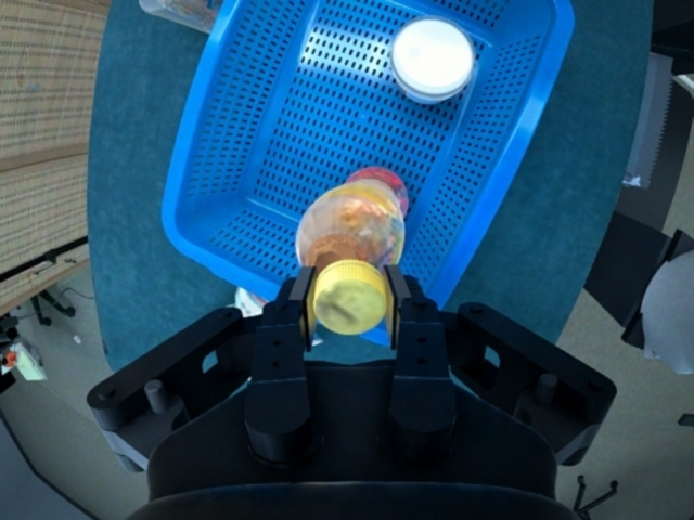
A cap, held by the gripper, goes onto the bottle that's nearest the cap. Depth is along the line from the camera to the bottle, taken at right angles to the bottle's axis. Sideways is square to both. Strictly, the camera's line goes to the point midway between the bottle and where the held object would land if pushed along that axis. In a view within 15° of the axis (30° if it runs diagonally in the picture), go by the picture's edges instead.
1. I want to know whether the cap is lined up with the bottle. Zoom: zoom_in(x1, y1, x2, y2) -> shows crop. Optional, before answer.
zoom_in(260, 200, 420, 360)
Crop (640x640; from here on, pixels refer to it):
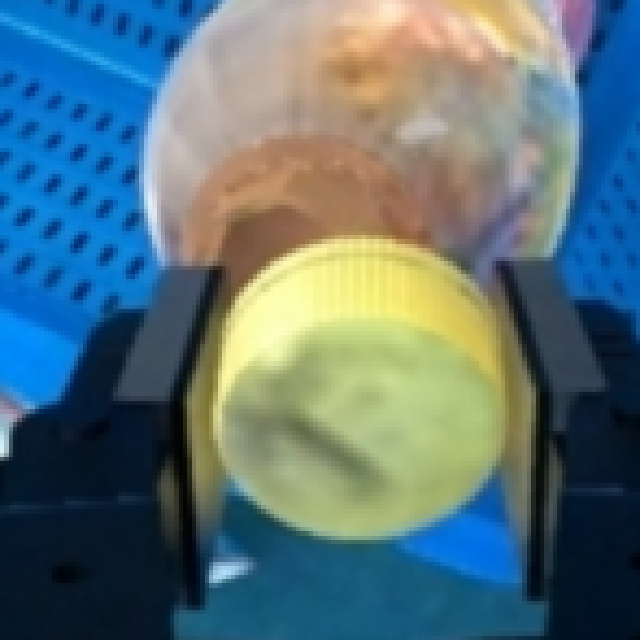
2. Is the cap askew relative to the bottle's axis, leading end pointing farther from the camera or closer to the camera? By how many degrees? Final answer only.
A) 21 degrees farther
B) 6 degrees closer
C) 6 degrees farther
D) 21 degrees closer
B
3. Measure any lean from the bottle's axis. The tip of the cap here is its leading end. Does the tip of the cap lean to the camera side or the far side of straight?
It leans to the camera side, by 6°.
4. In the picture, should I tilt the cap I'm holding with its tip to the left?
No
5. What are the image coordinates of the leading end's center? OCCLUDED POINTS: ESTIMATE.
(361, 357)
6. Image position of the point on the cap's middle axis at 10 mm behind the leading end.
(362, 413)
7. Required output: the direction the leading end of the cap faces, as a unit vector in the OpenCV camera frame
[-0.01, -0.50, 0.86]
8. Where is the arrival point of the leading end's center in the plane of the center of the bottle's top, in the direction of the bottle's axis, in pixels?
(377, 313)
